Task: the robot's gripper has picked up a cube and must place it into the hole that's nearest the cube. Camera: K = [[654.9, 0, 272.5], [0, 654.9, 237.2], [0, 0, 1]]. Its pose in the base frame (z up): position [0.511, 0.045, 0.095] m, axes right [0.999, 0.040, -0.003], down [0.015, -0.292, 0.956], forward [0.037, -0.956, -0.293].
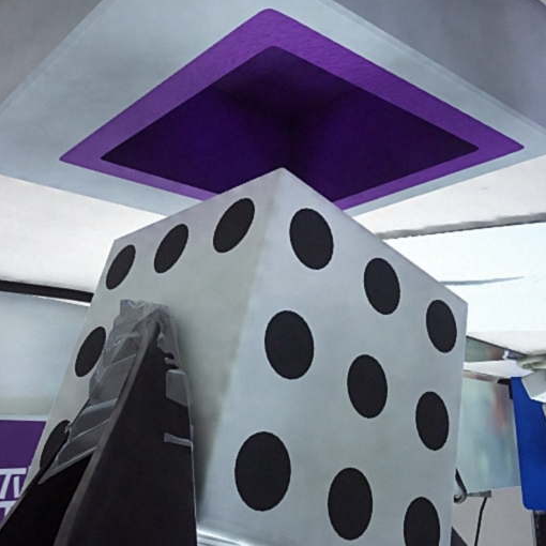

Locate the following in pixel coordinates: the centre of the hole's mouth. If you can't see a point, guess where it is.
[286, 154]
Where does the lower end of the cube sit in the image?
[285, 268]
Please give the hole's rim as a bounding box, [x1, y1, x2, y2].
[97, 43, 482, 216]
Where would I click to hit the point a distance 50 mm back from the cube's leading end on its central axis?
[232, 508]
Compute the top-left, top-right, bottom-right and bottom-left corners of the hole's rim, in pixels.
[97, 158], [272, 43], [482, 149], [293, 216]
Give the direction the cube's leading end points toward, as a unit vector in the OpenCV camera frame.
[0.21, -0.86, 0.46]
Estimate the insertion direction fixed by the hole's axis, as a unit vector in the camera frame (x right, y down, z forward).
[0.00, -0.96, 0.29]
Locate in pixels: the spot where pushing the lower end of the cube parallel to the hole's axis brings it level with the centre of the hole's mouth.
[285, 163]
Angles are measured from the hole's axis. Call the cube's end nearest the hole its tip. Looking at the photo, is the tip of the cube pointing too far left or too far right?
It's pointing too far right.
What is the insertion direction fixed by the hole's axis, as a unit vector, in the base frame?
[0.00, 0.00, -1.00]
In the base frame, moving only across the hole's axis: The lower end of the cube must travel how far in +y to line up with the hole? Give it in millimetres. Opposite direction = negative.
5.3
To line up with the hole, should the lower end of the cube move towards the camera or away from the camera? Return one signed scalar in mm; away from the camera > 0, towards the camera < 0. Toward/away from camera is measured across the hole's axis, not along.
-5.3
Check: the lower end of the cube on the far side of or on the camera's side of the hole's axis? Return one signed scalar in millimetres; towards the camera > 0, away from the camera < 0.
-5.3
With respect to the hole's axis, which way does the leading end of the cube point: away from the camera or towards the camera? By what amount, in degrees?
away, 12°
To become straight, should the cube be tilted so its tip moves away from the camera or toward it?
It should be tilted so its tip moves toward the camera.
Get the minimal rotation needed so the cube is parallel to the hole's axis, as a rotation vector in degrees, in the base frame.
[11, 12, 0]
